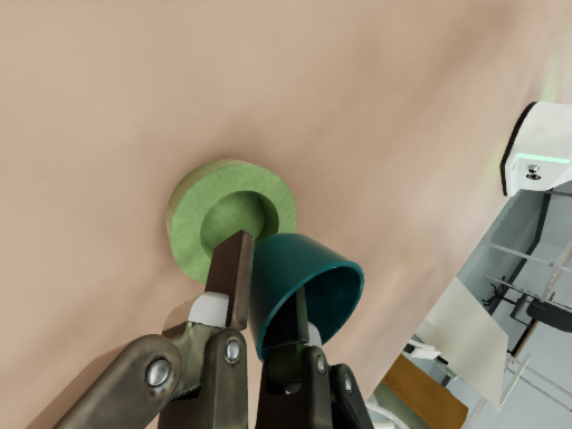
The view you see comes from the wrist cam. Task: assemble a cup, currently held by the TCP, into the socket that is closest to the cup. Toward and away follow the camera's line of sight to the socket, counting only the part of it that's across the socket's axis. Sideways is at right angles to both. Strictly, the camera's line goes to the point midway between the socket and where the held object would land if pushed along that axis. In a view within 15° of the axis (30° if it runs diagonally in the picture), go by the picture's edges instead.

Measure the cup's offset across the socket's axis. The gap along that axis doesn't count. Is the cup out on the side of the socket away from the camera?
Yes
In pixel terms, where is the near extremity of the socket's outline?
(215, 202)
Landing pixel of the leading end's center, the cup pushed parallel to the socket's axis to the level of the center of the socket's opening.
(253, 240)
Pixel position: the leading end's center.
(274, 262)
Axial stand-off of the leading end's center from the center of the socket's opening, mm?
34.1 mm
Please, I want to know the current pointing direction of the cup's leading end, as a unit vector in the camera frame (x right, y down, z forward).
[-0.52, -0.43, 0.74]
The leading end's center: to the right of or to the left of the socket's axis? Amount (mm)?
right, 0.1 mm
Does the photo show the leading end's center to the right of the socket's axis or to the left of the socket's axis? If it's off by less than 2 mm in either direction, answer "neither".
neither
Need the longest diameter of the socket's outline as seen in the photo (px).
84 px
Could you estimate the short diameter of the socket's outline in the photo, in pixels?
71 px
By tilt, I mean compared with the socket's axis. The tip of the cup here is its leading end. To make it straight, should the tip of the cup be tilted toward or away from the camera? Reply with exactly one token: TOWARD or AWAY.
AWAY
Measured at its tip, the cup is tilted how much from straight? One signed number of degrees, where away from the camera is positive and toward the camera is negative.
-7°
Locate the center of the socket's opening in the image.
(243, 230)
